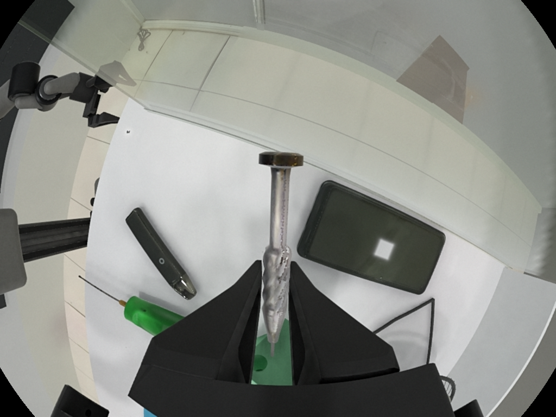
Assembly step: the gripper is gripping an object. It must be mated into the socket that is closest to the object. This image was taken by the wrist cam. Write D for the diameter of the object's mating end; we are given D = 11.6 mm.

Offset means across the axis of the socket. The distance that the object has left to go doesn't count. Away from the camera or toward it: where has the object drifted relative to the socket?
Away from it

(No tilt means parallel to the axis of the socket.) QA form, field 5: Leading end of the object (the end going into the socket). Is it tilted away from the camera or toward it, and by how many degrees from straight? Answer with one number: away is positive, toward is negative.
-15°

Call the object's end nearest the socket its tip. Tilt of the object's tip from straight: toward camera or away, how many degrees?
Toward, 15°

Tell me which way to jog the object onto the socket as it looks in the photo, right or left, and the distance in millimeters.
Left, 10 millimeters
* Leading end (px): (272, 355)
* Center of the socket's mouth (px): (258, 362)
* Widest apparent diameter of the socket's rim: 19 px
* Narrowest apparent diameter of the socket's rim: 17 px
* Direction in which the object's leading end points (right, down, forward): [-0.04, 0.96, 0.28]
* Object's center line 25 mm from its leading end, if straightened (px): (272, 341)
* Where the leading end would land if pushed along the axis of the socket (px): (272, 356)
